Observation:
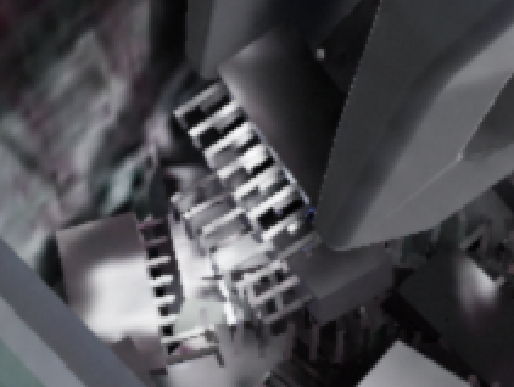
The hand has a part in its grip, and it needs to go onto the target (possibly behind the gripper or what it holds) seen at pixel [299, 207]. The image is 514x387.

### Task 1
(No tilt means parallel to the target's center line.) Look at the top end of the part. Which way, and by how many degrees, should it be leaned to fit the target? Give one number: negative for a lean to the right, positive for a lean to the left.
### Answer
-3.8°

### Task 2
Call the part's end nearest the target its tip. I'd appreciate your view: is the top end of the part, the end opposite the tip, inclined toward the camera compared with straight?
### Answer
Yes

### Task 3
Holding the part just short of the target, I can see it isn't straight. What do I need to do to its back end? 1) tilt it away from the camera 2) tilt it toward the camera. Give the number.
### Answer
1

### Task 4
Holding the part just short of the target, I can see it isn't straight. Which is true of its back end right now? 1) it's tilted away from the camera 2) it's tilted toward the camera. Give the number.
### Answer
2
